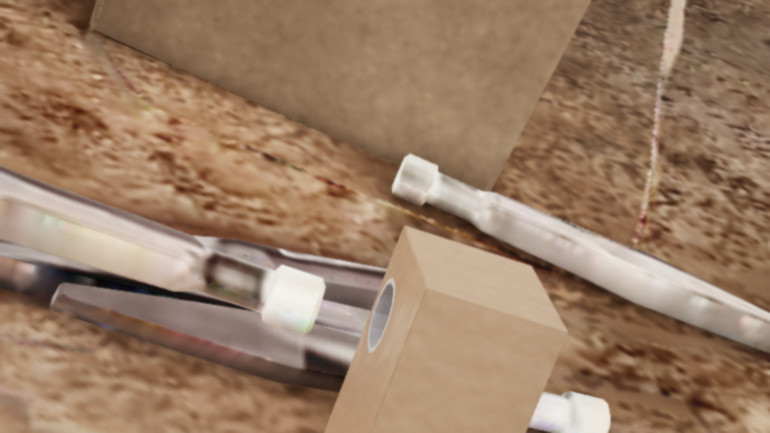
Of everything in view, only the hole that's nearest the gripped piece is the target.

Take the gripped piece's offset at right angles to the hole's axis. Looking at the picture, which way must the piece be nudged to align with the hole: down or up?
Up

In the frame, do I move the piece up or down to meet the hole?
up

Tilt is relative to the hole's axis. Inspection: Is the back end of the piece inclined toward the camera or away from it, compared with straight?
The back end is inclined 8° away from the camera.

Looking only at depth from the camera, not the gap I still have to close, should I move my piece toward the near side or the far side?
Toward the near side.

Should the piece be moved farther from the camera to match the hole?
No

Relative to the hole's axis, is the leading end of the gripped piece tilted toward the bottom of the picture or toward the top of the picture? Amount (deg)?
1° down
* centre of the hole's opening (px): (381, 315)
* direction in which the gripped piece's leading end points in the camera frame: [0.95, 0.32, 0.07]
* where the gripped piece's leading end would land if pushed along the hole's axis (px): (374, 325)
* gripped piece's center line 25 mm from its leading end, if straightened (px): (246, 286)
